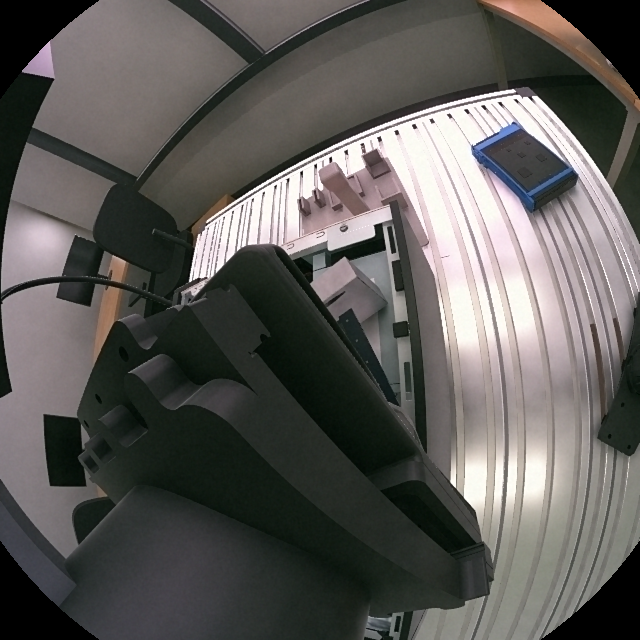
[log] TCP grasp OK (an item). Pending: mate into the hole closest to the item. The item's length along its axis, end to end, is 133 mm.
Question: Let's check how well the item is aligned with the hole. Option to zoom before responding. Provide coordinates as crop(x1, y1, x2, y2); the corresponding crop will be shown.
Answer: crop(280, 260, 380, 360)
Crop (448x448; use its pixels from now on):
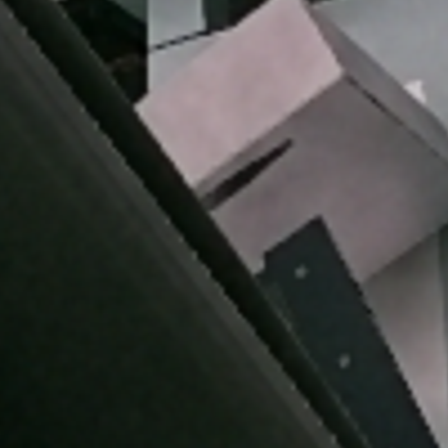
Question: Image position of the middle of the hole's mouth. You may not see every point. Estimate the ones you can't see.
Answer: (208, 203)
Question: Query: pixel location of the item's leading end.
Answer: (237, 274)
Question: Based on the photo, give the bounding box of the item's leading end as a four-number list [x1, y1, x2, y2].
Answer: [155, 214, 323, 329]
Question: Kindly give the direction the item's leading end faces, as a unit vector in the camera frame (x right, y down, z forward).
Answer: [-0.35, -0.81, 0.47]
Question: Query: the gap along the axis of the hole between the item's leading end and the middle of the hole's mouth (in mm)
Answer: 10.9 mm
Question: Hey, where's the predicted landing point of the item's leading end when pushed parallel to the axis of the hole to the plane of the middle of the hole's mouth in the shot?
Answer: (208, 214)
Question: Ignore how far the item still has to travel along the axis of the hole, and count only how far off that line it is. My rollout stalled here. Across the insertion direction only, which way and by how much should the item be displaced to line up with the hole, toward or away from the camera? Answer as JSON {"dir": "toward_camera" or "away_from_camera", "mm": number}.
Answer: {"dir": "toward_camera", "mm": 2.9}
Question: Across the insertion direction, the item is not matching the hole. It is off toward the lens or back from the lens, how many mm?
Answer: Back from the lens, 2.9 mm.
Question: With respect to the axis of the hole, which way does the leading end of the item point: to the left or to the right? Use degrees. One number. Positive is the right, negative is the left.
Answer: 1
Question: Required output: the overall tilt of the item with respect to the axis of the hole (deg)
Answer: 1 deg
